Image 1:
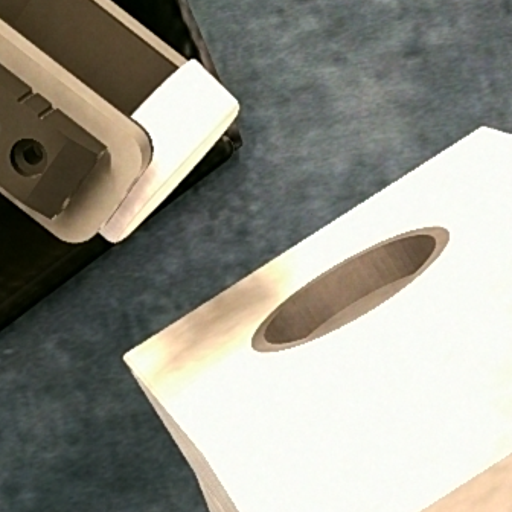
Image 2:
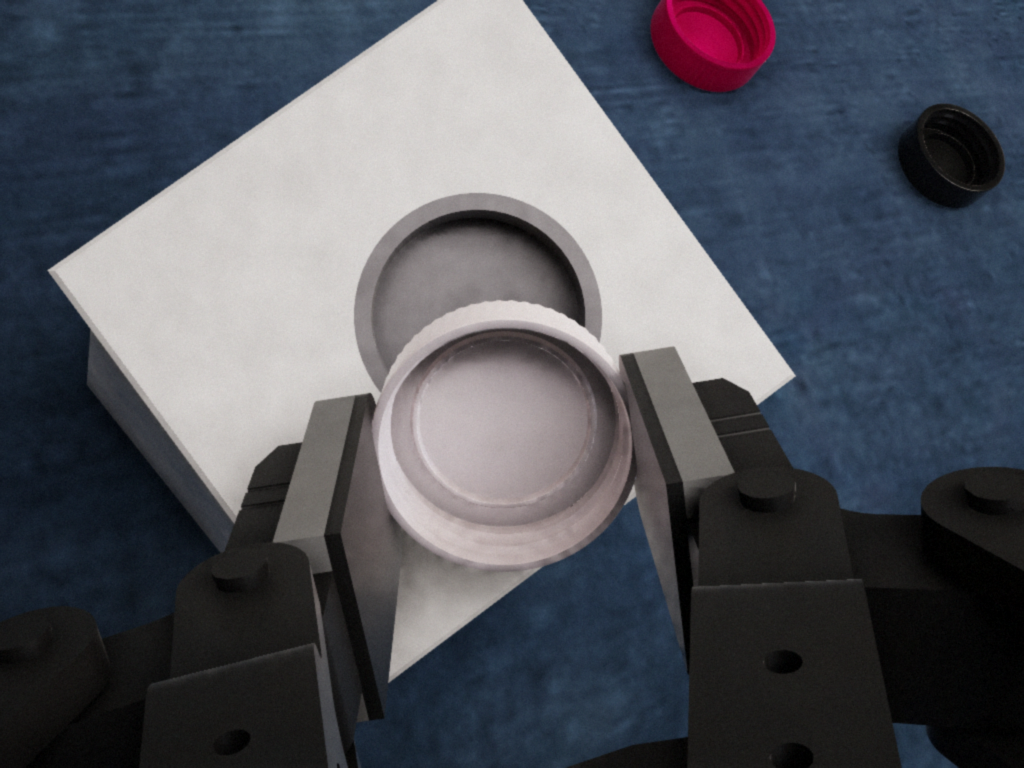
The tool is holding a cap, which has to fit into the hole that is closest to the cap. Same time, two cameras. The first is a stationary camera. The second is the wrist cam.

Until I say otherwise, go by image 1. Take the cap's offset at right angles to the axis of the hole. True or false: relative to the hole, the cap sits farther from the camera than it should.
True

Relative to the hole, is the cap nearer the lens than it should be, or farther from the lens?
Farther

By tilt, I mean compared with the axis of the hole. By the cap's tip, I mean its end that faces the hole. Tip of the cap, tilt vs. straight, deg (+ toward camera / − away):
13°

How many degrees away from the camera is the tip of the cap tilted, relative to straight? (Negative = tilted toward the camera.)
-13°

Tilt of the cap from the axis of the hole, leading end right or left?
Right

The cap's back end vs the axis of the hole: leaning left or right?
Left
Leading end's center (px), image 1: [178, 176]
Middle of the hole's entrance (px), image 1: [349, 288]
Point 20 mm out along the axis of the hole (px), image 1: [289, 188]
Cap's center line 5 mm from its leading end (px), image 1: [157, 156]
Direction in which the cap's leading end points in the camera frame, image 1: [0.73, 0.68, -0.06]
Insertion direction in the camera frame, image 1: [0.53, 0.83, 0.19]
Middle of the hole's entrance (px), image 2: [479, 316]
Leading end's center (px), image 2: [503, 417]
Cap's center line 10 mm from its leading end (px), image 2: [505, 445]
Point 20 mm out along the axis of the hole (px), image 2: [487, 301]
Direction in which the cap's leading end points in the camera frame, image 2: [-0.03, -0.31, 0.95]
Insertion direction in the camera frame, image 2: [-0.08, 0.04, 1.00]
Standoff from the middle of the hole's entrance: 30 mm
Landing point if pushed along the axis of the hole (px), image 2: [488, 421]
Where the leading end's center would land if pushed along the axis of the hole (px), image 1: [269, 324]

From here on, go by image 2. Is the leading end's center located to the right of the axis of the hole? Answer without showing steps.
Yes

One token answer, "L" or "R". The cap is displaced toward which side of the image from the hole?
R
